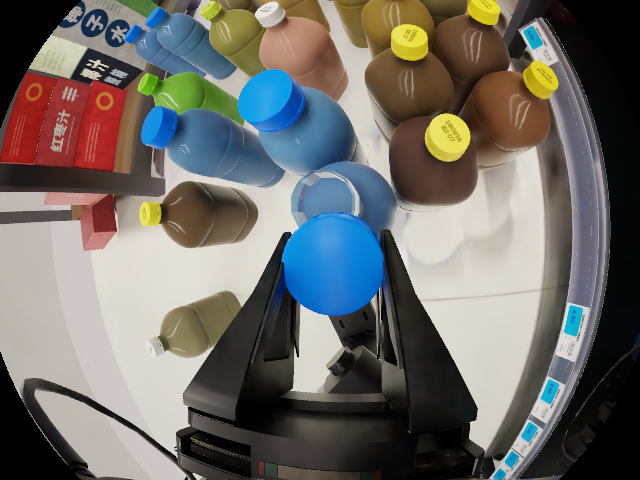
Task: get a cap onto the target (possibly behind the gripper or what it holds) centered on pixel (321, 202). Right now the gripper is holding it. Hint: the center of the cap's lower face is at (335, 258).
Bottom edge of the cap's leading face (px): (339, 301)
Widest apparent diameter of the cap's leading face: 92 px
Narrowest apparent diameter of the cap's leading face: 89 px
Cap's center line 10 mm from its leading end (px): (333, 263)
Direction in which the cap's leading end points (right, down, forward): [0.14, -0.15, 0.98]
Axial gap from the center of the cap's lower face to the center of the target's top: 12.6 mm
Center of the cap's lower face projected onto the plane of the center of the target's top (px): (341, 254)

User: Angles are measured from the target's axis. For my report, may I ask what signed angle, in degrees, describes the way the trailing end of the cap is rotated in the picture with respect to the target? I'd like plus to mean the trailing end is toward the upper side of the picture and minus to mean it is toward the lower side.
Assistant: -5°

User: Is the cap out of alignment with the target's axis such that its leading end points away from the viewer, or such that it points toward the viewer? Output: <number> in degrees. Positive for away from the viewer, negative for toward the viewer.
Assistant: +10

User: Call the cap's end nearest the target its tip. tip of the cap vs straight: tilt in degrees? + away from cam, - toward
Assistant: +10°

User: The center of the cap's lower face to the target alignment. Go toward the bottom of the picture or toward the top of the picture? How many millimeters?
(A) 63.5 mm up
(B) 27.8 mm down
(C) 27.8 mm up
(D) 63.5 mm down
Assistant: C

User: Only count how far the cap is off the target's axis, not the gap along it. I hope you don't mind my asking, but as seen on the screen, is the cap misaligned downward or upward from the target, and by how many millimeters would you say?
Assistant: Downward, 27.8 mm

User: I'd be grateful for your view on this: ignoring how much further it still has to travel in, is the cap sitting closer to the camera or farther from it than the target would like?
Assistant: closer
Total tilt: 11°
